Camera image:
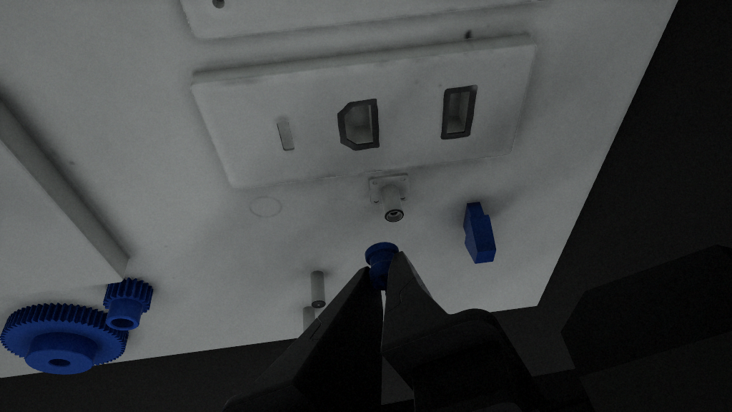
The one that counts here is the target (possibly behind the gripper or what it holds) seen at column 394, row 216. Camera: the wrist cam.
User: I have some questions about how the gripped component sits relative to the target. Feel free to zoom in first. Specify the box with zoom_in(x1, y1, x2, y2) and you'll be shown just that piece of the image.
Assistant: zoom_in(330, 190, 460, 320)
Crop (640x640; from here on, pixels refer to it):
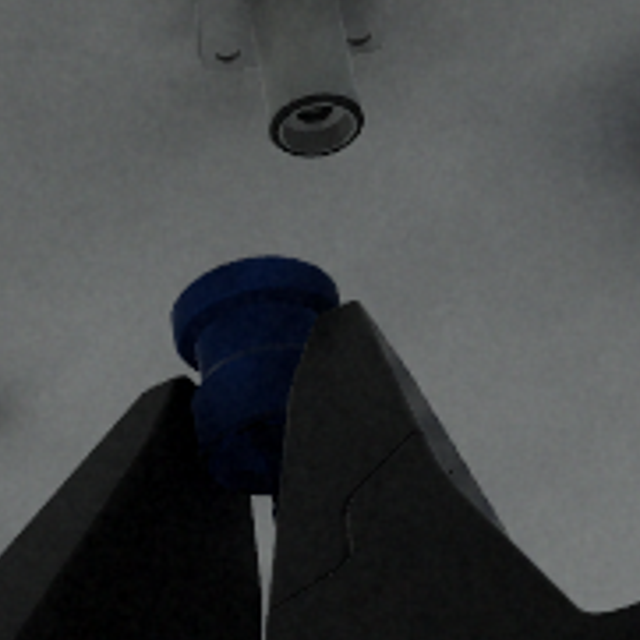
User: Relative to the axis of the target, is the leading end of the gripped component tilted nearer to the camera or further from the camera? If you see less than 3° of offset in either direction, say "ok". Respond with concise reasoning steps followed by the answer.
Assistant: If it were straight, the gripped component would be seen about 55° from end-on
It's seen about 56° from end-on
Its tail end leans 56 - 55 = 1° further from the camera, so its leading end points nearer to the camera
Final answer: ok
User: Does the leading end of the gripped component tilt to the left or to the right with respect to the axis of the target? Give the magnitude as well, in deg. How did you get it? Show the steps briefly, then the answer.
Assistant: Leading end at [253, 302]
10 mm back along its center line: [273, 402]
If it were straight, that would be at [270, 402]
The difference has a component of 2.7 px to the right
At about 12.16 px/mm, that's 2.7 / 12.16 = 0.2 mm
Its tail end leans asin(0.2 / 10) = 1° that way, so its leading end points to the left
Final answer: Left, 1°
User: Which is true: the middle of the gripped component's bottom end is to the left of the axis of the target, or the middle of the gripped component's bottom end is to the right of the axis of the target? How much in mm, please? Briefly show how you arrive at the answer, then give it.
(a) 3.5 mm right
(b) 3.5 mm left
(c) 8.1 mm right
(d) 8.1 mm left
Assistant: Leading end at [253, 302], target at [317, 129]
Gap along the axis ≈ 14.5 mm
Pushed straight on, it lands at [231, 170]
Its miss has a component of 92.1 px to the left
Scale that way ≈ 11.31 px/mm
Offset = 92.1 / 11.31 = 8.1 mm
Final answer: d
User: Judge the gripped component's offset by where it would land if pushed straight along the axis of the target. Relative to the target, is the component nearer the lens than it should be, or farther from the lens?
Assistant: Farther
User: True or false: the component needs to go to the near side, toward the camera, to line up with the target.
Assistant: True
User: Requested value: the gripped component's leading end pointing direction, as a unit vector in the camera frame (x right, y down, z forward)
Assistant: [-0.14, -0.76, 0.64]
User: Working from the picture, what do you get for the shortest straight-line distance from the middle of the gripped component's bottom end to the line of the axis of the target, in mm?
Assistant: 8.9 mm
